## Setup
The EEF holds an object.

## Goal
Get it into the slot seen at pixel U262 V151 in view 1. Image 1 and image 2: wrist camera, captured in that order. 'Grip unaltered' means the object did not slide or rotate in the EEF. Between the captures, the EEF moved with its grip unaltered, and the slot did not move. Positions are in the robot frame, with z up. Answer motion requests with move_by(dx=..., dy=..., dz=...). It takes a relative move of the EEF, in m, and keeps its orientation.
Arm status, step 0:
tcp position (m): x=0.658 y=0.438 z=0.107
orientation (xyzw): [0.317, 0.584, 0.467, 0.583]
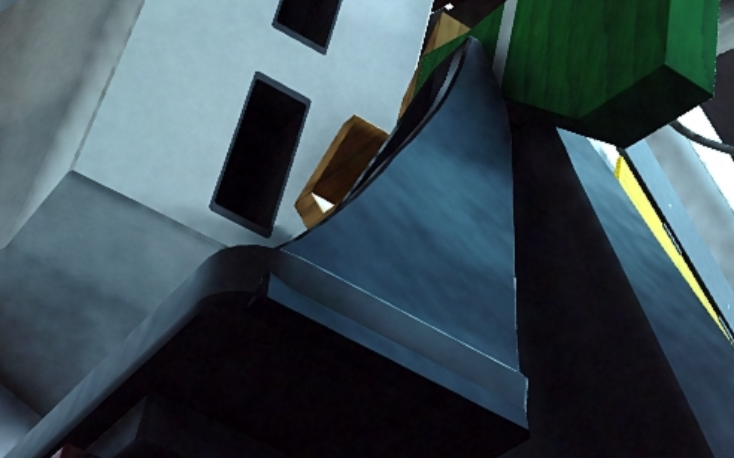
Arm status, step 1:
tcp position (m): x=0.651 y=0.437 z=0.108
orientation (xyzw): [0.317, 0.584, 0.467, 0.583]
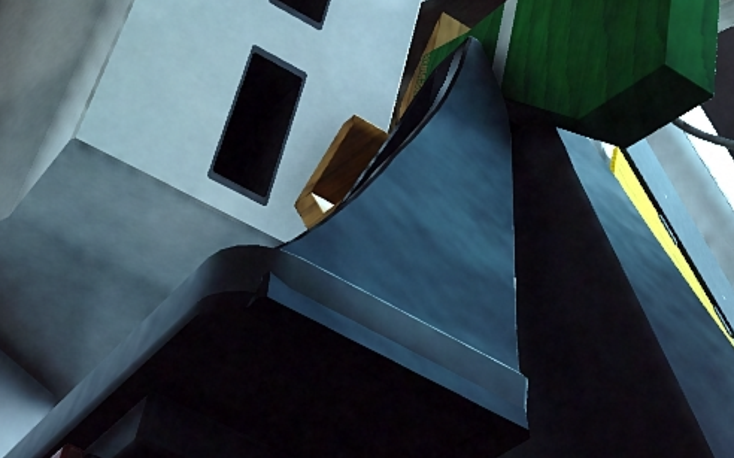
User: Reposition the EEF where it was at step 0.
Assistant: move_by(dx=0.007, dy=0.001, dz=-0.001)
